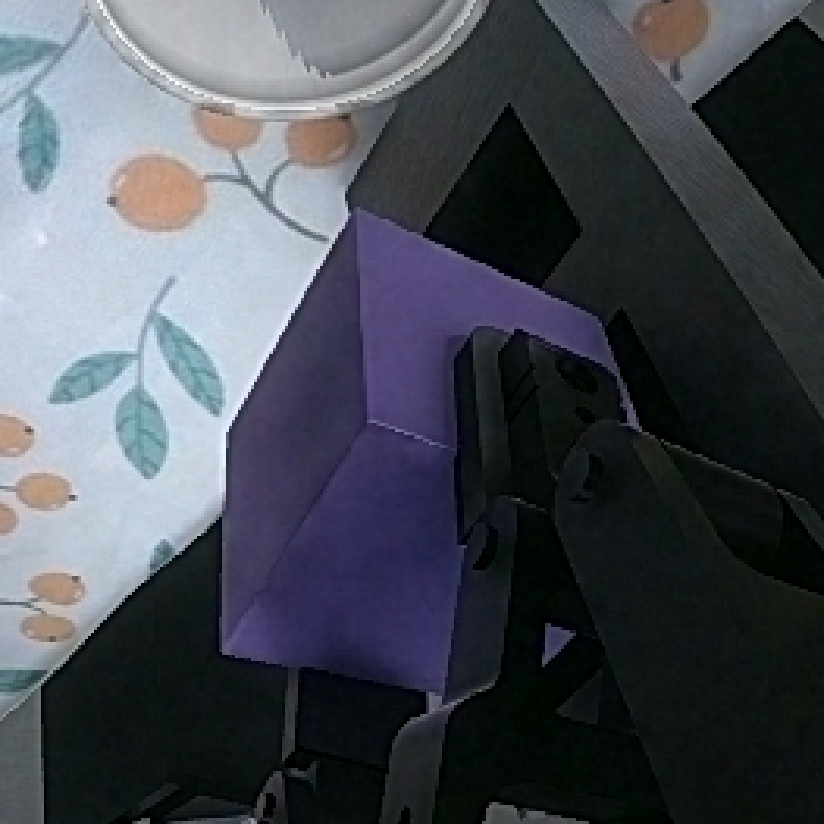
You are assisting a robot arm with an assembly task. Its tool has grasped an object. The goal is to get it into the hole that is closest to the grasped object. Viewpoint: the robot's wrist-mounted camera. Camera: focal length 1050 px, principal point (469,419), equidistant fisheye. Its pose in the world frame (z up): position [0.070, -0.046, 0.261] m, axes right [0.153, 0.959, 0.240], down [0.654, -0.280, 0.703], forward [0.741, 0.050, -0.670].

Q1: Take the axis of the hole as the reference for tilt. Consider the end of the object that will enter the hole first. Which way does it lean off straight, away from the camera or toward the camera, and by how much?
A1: Toward the camera, 7°
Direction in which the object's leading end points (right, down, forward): [0.86, 0.28, 0.41]
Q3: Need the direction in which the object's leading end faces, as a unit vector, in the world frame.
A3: [0.63, 0.77, 0.13]
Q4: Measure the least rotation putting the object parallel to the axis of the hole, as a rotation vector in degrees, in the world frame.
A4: [-6, 5, -2]
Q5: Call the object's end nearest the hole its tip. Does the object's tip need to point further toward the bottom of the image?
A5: No
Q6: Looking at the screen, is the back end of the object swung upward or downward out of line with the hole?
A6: upward
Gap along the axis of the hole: 0.0051 m
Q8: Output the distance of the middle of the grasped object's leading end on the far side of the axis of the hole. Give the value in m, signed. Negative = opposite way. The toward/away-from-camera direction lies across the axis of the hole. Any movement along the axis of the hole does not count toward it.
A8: +0.0003
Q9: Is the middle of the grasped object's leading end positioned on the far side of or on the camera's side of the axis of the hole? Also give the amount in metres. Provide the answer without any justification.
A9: Far side, 0.0003 m
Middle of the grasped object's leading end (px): (558,509)
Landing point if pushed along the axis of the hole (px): (581,514)
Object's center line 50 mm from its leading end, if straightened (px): (290,451)
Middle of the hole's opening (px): (581,516)
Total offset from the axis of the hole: 0.0003 m
